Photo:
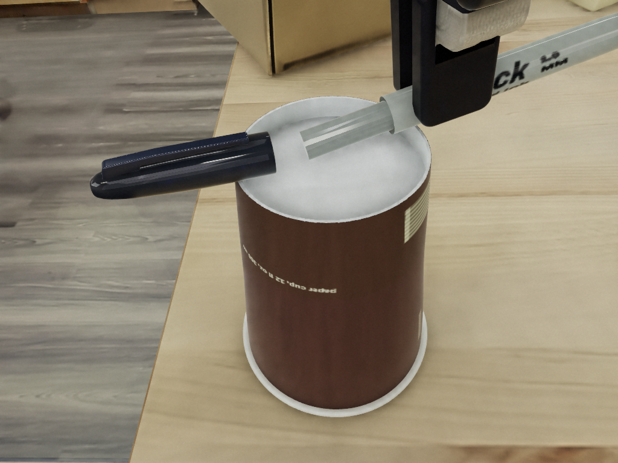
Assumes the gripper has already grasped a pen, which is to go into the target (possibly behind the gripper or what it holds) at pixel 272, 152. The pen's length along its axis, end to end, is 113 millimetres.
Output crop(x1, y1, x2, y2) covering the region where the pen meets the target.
crop(240, 80, 410, 250)
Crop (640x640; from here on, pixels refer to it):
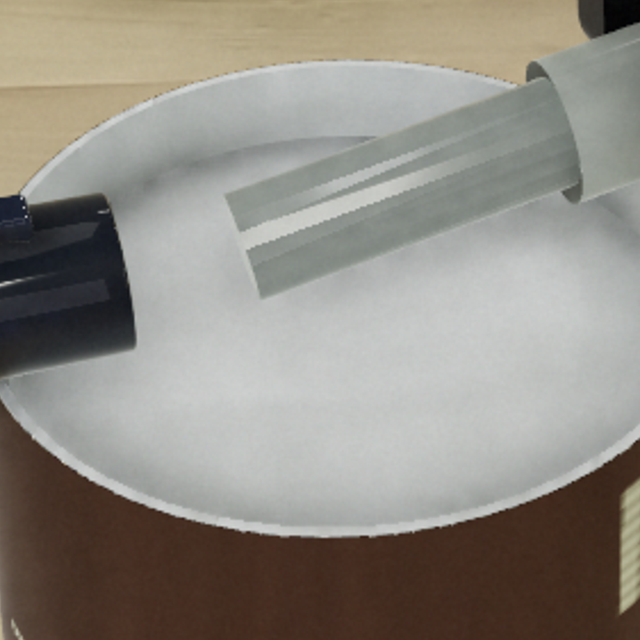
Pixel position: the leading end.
(241, 248)
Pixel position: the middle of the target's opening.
(120, 271)
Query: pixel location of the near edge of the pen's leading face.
(244, 248)
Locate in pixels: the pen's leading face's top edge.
(222, 194)
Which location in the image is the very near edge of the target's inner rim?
(126, 270)
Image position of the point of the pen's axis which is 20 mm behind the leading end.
(475, 162)
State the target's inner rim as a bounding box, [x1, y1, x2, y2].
[106, 204, 135, 337]
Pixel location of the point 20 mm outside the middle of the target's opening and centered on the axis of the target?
(369, 222)
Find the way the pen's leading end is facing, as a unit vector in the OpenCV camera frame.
[-0.94, 0.35, 0.00]
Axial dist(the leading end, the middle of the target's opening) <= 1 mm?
no
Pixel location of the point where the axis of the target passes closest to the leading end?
(249, 246)
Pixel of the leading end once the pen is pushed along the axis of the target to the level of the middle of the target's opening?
(116, 273)
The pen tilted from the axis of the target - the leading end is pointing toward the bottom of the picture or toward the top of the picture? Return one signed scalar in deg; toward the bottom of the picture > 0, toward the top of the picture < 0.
9
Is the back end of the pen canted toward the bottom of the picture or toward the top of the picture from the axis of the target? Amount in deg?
up, 9°
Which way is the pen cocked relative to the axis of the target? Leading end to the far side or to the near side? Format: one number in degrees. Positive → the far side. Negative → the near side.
6
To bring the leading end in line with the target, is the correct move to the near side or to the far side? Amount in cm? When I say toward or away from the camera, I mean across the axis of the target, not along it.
Unclear from this view: probably between 1.2 cm to the near side and 0.2 cm to the near side. I'd look again from closer, or from another side.
